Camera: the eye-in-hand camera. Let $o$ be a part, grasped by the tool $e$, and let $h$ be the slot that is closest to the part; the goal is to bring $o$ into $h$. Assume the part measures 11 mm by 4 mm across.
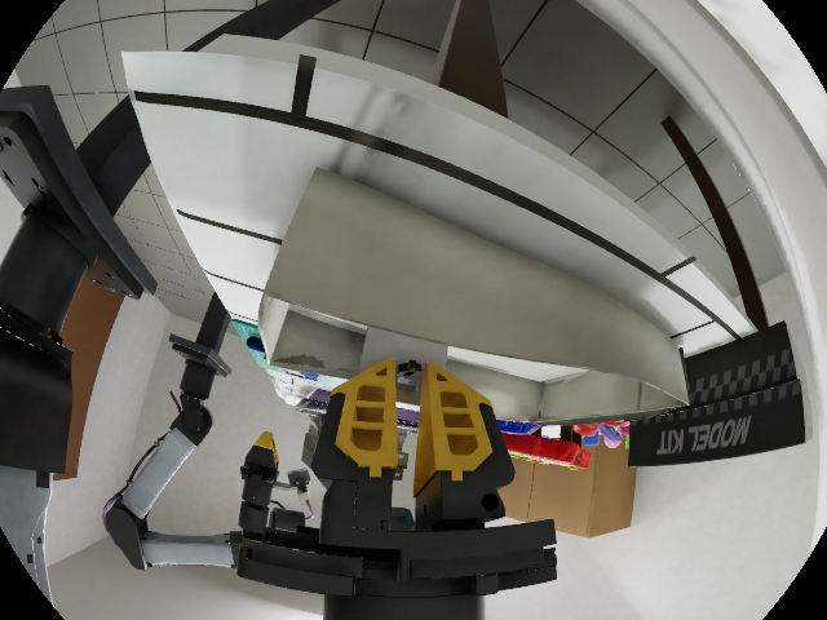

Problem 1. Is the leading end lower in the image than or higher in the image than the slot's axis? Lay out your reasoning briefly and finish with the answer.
Leading end at [404, 375], slot at [408, 384]
Gap along the axis ≈ 8.8 mm
Pushed straight in, it lands at [402, 378]
Its miss has a component of 5.7 px toward the top of the picture
Scale that way ≈ 1.81 px/mm
Offset = 5.7 / 1.81 = 3.1 mm
=> higher
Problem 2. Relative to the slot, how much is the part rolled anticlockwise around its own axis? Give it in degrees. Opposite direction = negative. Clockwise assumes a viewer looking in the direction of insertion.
13
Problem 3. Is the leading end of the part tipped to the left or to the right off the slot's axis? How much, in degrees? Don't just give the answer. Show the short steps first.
Leading end at [404, 375]
20 mm back along its center line: [411, 365]
If it were straight, that would be at [411, 366]
The difference has a component of 0.3 px to the right
At about 2.17 px/mm, that's 0.3 / 2.17 = 0.1 mm
Its back end leans asin(0.1 / 20) = 0° that way
=> 0 deg
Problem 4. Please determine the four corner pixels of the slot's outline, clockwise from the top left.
[398, 377], [420, 381], [419, 391], [396, 386]
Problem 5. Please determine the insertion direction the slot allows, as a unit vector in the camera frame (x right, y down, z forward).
[-0.17, 0.39, 0.90]
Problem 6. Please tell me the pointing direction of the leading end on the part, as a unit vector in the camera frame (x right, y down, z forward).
[-0.18, 0.40, 0.90]
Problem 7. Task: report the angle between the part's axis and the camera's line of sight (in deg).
15 deg
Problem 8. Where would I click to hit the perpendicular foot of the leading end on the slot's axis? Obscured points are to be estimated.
[411, 381]
